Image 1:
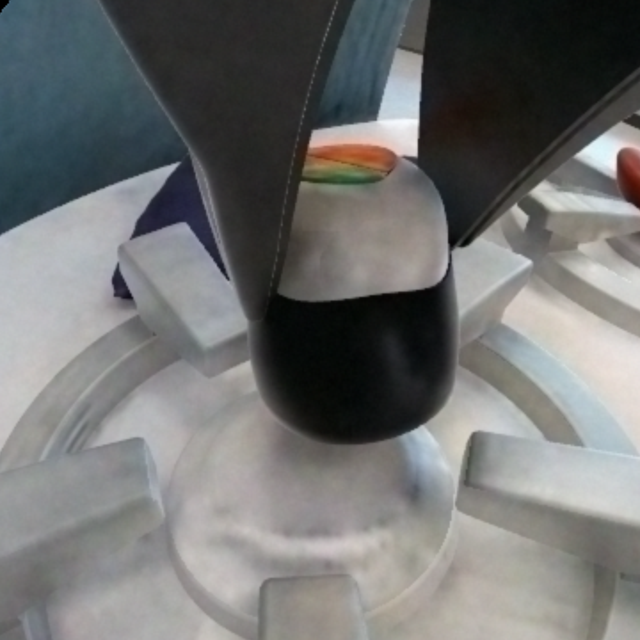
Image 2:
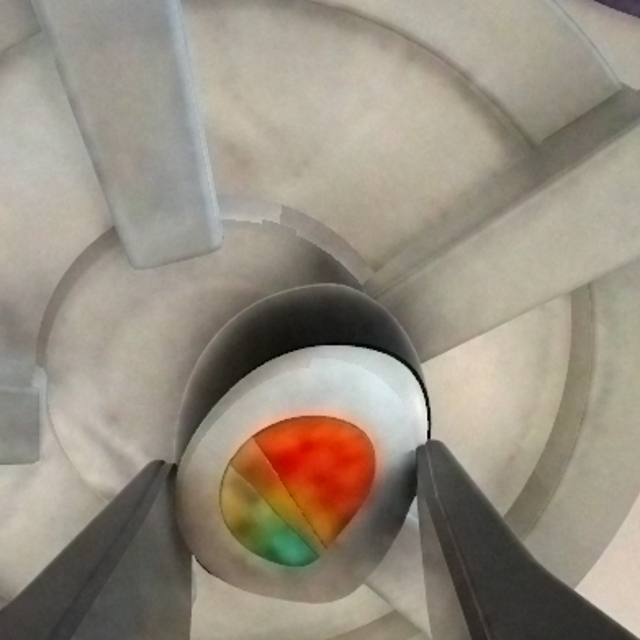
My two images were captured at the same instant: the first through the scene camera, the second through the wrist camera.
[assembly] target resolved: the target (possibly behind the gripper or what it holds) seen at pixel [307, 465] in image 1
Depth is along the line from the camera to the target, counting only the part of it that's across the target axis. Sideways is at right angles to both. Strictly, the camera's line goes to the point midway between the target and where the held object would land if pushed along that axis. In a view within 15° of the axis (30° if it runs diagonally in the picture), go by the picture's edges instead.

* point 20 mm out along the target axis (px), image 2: [228, 470]
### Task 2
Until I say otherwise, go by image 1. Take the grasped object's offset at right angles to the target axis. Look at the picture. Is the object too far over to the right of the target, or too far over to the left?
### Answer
right
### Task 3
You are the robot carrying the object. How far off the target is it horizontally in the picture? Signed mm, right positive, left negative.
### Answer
+6.6 mm
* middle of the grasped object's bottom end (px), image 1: [352, 366]
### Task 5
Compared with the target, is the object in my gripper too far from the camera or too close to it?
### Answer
It's too far from the camera.
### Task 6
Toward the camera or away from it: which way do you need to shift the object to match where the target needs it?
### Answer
Toward
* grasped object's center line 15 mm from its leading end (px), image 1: [354, 273]
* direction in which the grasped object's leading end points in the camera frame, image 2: [-0.03, -0.36, 0.93]
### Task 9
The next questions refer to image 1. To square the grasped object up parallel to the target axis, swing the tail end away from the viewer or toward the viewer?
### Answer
toward
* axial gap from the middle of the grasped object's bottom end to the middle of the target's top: 0.0132 m
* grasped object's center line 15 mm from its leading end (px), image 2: [306, 458]
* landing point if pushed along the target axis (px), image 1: [348, 429]
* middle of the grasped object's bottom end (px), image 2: [298, 412]
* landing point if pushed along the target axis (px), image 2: [289, 370]
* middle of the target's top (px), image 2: [222, 400]
